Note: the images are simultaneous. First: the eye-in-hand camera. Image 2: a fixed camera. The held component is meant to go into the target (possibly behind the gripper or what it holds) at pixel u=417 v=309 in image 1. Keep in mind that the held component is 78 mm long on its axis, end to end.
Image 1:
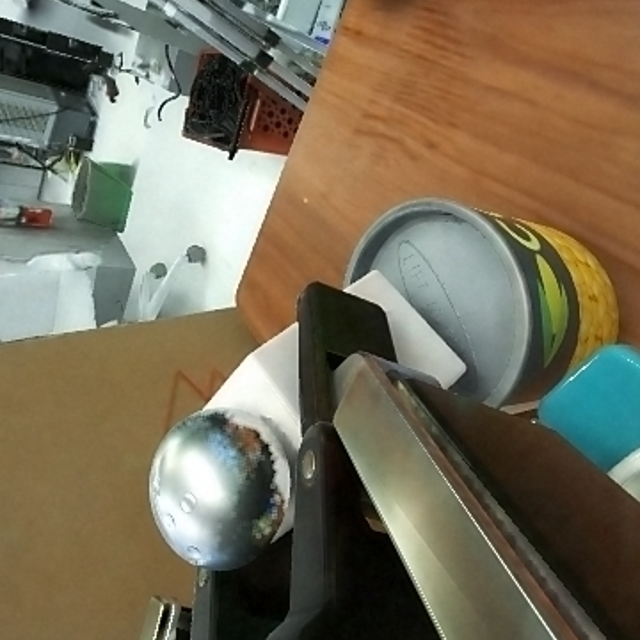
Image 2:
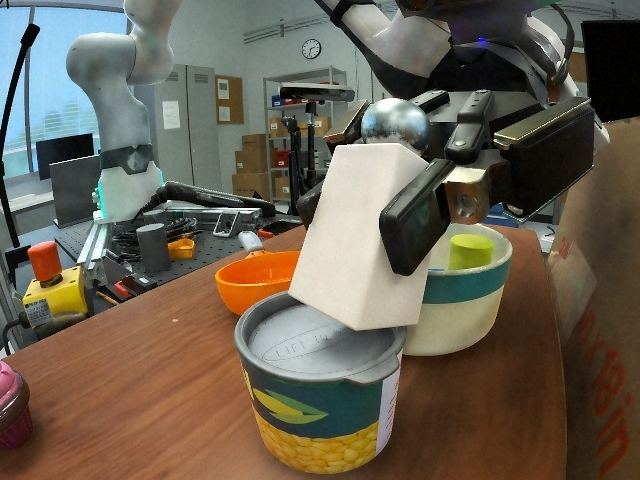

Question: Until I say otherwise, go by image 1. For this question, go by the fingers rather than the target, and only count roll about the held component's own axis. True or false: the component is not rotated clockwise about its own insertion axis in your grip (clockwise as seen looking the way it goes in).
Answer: False
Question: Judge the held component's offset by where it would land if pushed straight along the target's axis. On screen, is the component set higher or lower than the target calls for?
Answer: lower
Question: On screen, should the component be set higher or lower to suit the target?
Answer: higher
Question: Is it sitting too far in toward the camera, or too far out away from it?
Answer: Too far out away from it
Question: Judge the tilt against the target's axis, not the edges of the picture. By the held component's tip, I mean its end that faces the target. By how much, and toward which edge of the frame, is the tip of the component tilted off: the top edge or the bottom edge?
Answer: 17.5° toward the top edge
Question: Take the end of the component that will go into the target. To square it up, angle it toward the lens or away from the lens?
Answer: Toward the lens
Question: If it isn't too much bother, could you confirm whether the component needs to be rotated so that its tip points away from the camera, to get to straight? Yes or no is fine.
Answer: No
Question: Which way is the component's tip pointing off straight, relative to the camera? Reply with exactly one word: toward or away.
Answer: away
